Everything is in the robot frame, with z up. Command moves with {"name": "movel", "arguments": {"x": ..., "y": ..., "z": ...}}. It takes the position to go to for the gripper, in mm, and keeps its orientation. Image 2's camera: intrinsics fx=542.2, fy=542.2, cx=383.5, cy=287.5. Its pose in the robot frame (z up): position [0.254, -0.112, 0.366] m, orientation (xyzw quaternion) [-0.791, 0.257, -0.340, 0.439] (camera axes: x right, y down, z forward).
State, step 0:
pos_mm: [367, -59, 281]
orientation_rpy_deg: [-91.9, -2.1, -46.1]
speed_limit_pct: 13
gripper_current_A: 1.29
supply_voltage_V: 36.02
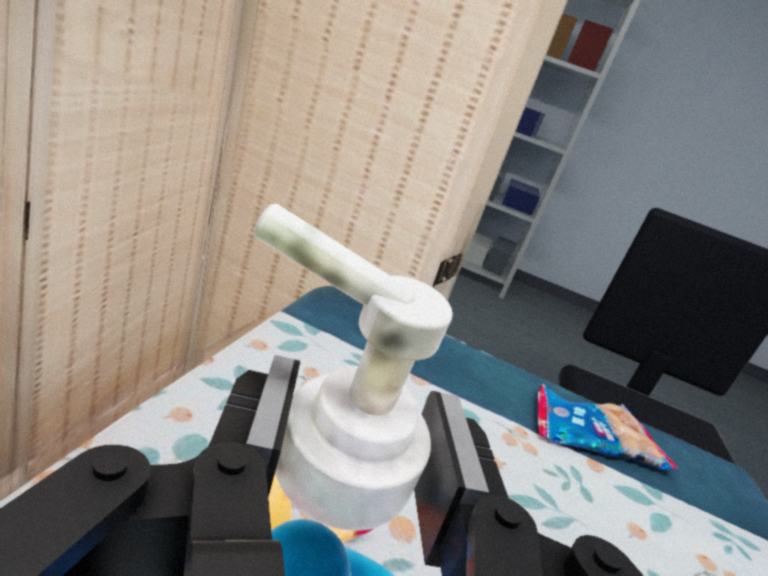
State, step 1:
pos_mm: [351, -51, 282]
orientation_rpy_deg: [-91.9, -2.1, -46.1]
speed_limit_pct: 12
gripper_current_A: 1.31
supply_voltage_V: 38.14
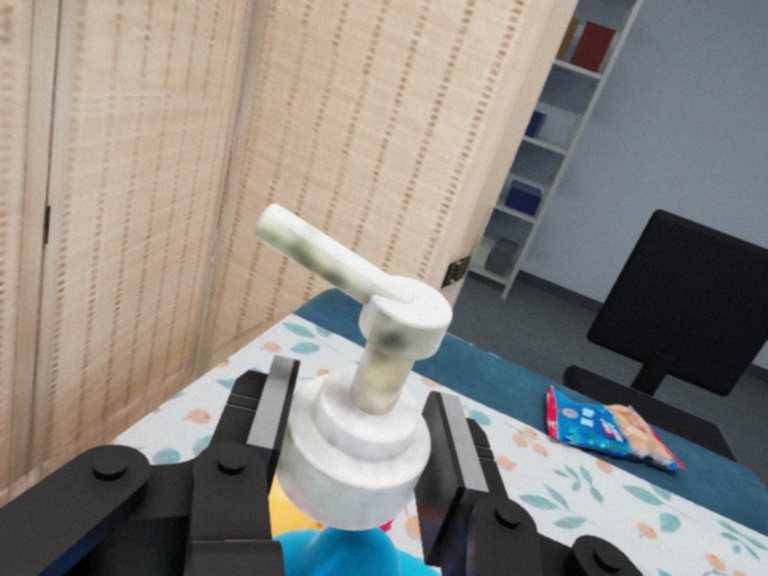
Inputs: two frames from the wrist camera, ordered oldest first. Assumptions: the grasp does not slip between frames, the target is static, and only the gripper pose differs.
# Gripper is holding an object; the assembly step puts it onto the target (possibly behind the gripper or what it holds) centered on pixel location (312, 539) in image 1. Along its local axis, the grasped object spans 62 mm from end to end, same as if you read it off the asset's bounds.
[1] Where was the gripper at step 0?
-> [367, -59, 281]
